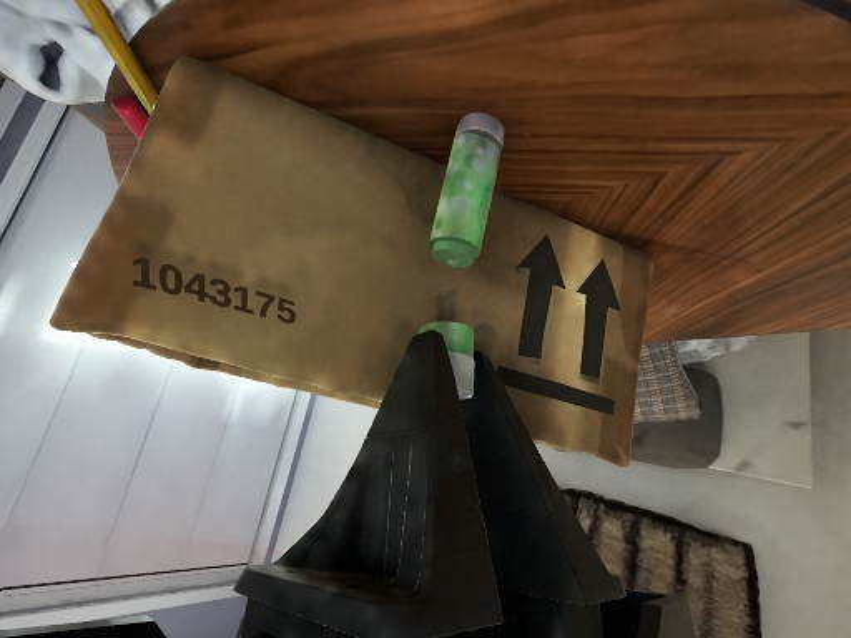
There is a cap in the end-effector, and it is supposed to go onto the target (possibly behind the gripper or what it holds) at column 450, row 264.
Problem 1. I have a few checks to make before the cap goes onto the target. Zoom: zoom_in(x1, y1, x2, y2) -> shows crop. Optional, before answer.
zoom_in(370, 230, 540, 400)
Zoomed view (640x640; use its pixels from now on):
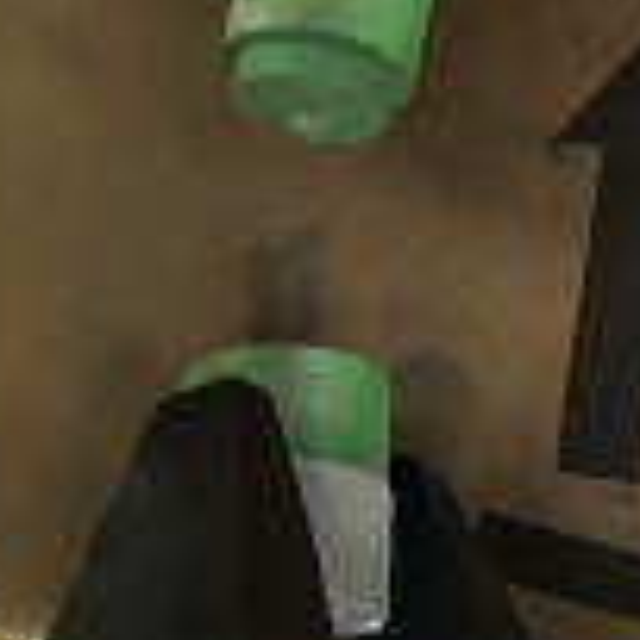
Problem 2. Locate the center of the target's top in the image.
(302, 131)
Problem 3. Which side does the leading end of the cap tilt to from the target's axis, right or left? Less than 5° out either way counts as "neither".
Left
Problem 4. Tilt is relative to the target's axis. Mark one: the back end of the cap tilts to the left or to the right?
right
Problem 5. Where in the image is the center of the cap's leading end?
(287, 383)
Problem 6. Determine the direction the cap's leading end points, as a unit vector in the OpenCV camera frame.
[0.07, -0.92, 0.39]
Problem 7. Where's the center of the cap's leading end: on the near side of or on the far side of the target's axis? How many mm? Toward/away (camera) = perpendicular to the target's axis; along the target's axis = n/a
Far side, 1.5 mm
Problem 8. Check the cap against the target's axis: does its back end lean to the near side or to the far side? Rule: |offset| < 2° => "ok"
Near side
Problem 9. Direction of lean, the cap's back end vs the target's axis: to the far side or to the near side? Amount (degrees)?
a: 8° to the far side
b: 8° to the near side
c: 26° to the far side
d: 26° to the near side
b
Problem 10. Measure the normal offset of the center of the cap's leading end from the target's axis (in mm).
3.9 mm
